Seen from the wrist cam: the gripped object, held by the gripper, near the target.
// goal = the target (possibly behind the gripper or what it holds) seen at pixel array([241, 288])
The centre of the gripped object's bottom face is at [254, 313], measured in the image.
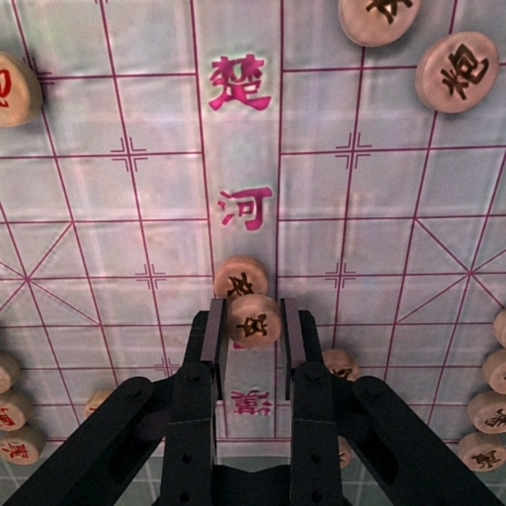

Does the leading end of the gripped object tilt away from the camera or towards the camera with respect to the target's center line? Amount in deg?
Towards, 5°

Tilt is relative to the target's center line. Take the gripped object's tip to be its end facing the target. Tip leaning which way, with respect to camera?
Toward the camera.

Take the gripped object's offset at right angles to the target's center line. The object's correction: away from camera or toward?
Toward the camera.

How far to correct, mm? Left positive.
7 mm

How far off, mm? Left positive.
-7 mm
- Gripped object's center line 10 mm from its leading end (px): [254, 329]
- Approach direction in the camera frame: [0.02, -0.45, 0.89]
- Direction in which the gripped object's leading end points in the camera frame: [0.01, -0.53, 0.85]
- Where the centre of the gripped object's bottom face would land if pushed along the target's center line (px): [254, 310]
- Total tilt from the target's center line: 5°
